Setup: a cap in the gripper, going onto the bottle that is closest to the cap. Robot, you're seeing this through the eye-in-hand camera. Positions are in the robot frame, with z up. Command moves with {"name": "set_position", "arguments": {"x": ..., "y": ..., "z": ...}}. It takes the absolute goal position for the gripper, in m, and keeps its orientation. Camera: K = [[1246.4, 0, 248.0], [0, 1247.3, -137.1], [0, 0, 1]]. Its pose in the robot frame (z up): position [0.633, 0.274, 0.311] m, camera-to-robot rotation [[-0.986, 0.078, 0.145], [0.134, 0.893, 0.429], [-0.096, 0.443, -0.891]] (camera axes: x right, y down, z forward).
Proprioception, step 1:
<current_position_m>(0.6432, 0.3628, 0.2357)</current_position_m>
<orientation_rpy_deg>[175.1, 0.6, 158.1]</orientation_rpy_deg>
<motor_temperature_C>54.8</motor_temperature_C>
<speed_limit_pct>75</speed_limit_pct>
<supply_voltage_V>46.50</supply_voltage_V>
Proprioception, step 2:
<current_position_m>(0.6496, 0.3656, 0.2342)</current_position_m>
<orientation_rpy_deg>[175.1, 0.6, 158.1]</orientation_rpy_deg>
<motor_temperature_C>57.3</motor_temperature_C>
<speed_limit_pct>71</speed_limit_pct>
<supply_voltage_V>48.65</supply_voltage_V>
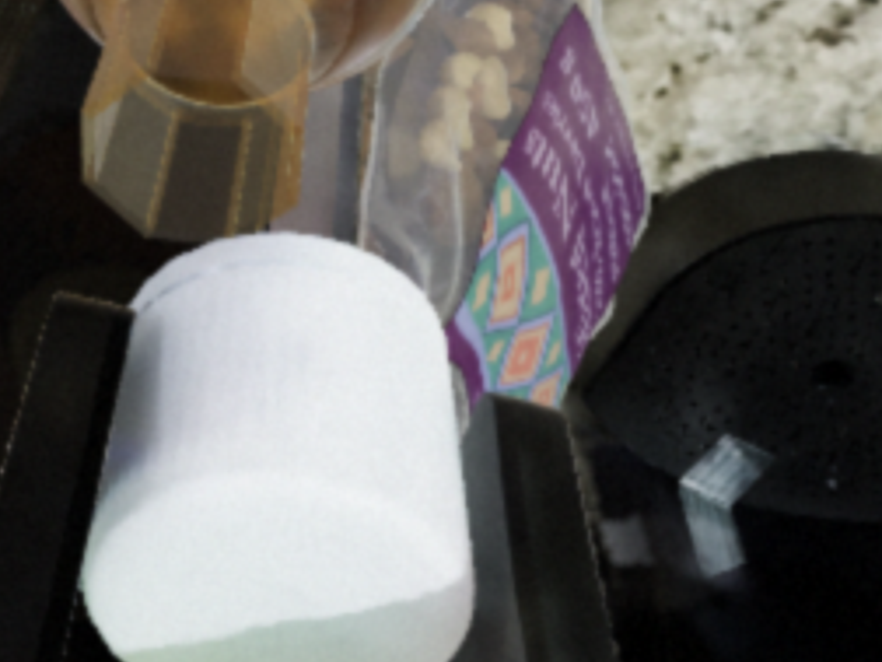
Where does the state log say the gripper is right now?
(0.6496, 0.3656, 0.2342)
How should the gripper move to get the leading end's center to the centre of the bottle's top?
{"name": "set_position", "arguments": {"x": 0.6606, "y": 0.3607, "z": 0.2116}}
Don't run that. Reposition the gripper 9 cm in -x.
{"name": "set_position", "arguments": {"x": 0.5596, "y": 0.3656, "z": 0.2342}}
